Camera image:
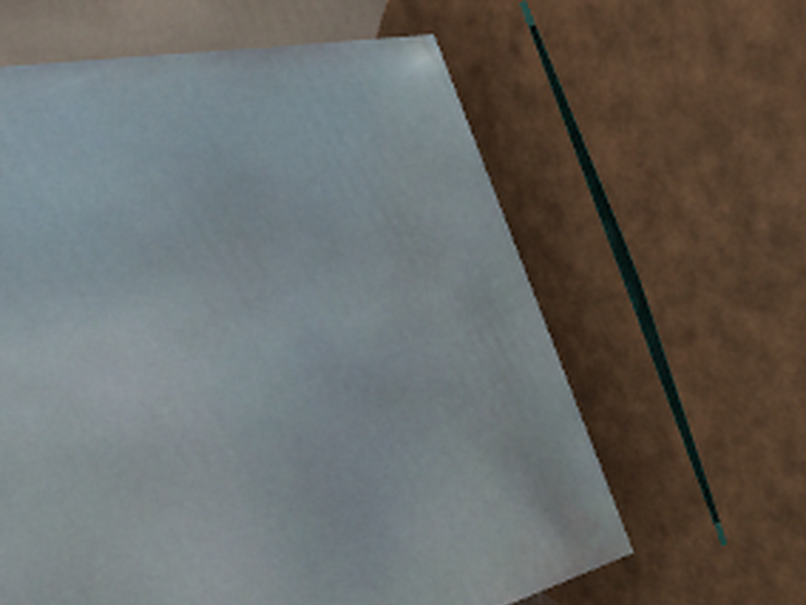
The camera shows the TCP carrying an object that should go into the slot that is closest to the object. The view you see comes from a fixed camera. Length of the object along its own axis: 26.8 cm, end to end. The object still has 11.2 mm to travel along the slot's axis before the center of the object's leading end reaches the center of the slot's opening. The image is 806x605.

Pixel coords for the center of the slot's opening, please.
(631, 279)
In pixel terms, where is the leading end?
(535, 302)
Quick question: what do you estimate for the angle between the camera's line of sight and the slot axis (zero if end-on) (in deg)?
43.6°
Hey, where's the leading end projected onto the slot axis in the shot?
(549, 297)
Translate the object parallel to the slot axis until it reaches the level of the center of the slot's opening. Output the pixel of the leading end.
(617, 284)
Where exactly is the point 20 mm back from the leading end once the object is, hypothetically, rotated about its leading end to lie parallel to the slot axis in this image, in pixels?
(361, 340)
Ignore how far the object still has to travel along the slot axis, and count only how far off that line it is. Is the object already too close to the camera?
No
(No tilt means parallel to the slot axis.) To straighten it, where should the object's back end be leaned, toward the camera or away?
It should be leaned toward the camera.
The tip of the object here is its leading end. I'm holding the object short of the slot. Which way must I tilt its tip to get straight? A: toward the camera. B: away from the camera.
B
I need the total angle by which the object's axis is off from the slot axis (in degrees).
4.0°
